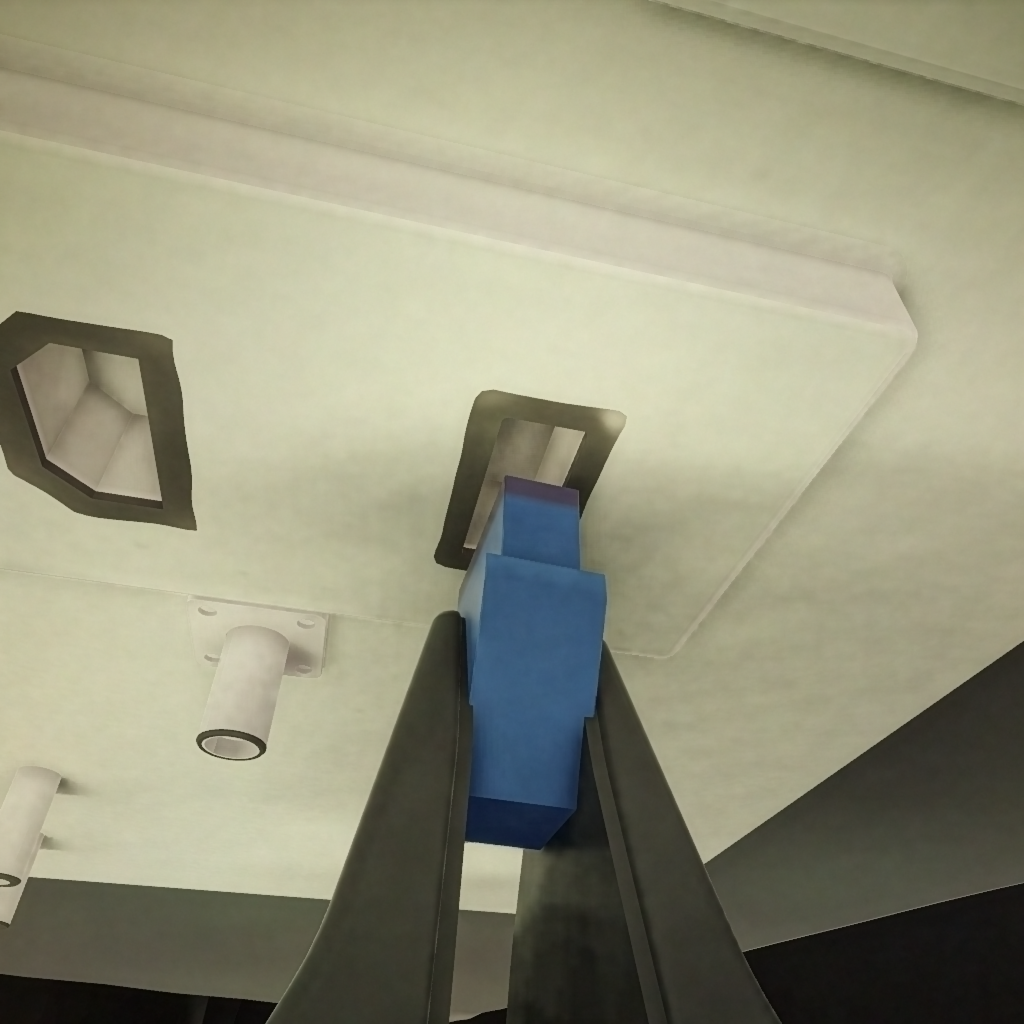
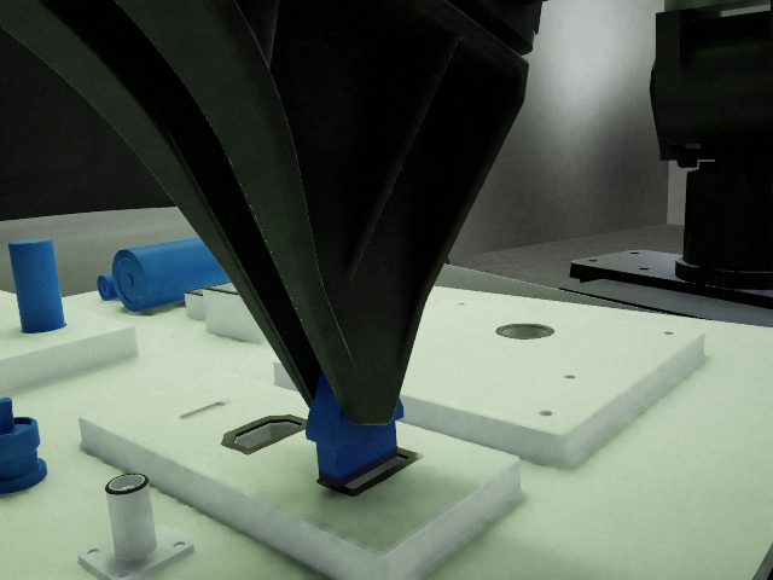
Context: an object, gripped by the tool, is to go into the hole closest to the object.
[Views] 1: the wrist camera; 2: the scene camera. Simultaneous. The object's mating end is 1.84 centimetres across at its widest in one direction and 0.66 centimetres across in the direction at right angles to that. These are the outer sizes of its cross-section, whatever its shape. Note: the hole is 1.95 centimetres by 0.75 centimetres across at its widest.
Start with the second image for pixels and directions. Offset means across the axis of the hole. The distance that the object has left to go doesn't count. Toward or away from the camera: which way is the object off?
Toward the camera
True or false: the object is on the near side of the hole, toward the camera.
True
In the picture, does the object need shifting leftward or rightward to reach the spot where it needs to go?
It needs shifting rightward.
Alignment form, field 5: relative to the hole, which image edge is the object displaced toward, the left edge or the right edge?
Left edge
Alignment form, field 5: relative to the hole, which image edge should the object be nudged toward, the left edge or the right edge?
Right edge
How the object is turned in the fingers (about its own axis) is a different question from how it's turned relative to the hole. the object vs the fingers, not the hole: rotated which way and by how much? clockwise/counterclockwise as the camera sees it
clockwise, 2.3°
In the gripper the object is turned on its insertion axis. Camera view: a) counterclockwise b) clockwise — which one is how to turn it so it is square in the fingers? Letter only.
a
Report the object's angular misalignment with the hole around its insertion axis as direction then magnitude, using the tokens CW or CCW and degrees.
CW 2.1
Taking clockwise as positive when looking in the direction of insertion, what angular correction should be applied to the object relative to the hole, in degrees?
-2.1°
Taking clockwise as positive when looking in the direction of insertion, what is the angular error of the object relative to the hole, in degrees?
2.1°
